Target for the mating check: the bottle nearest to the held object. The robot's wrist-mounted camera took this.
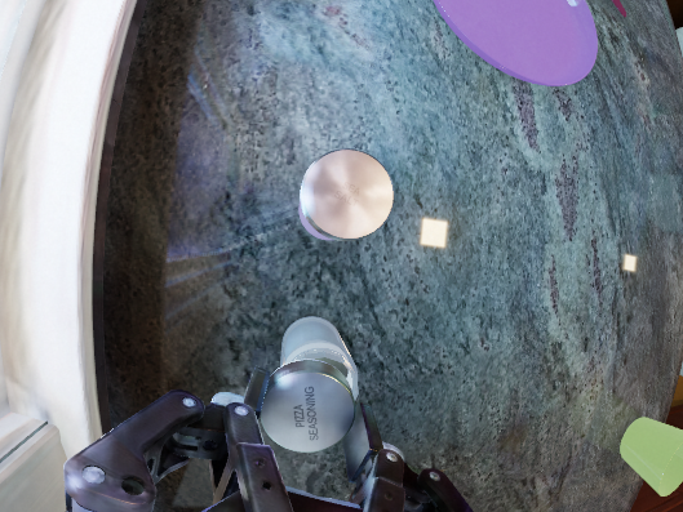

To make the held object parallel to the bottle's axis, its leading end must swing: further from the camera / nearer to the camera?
further

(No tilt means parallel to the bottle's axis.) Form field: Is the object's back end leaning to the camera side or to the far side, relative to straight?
The back end leans 4° to the far side.

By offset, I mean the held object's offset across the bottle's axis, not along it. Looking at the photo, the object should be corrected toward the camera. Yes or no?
Yes

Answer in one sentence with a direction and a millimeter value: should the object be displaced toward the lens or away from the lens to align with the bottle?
It should be displaced 1.5 mm toward the lens.

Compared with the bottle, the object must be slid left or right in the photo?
Right

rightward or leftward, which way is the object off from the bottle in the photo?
leftward

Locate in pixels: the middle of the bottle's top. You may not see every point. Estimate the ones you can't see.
[321, 390]

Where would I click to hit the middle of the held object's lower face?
[306, 400]

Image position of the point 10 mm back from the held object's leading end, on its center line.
[307, 410]

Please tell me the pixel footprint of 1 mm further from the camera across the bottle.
1.8

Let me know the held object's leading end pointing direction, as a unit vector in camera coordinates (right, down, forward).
[-0.08, -0.21, 0.97]

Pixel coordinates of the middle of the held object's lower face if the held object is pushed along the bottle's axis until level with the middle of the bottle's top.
[306, 395]

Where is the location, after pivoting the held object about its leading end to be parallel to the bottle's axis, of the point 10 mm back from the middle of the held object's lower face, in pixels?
[307, 409]
